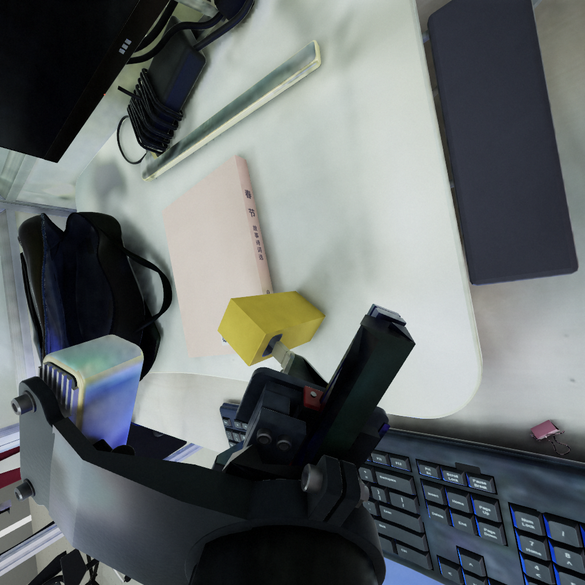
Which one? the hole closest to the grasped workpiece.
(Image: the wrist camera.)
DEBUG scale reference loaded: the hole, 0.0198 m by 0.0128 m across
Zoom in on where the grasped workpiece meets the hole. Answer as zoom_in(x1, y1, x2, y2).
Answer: zoom_in(230, 270, 330, 370)
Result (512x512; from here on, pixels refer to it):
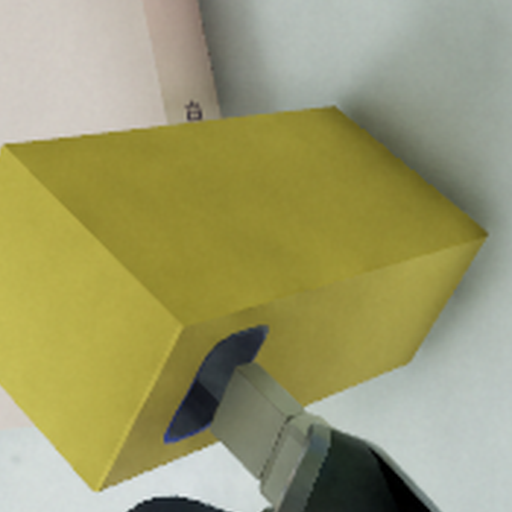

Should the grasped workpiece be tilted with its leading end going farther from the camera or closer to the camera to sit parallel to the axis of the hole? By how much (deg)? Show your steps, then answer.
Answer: If it were straight, the grasped workpiece would be seen about 69° from end-on
It's seen about 60° from end-on
Its tail end leans 69 - 60 = 9° closer to the camera, so its leading end points farther from the camera
Answer: 9° closer

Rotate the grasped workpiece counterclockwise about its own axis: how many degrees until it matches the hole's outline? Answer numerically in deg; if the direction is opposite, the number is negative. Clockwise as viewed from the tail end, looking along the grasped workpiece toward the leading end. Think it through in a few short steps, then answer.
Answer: Across its leading end, its midline runs from x=217, y=426 to x=245, y=362
Matched to the hole, that would run from x=217, y=426 to x=245, y=362
So it's rolled about 0°
Answer: 0
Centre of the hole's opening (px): x=216, y=384
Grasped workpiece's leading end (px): x=231, y=395
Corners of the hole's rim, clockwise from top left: x=215, y=343, x=270, y=325, x=217, y=421, x=161, y=444
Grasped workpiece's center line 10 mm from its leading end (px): x=274, y=438
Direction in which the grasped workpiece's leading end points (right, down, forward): [-0.65, -0.50, 0.57]
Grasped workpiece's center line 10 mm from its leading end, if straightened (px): x=277, y=441
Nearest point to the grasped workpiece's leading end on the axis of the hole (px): x=229, y=397
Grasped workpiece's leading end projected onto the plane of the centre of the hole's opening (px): x=219, y=382
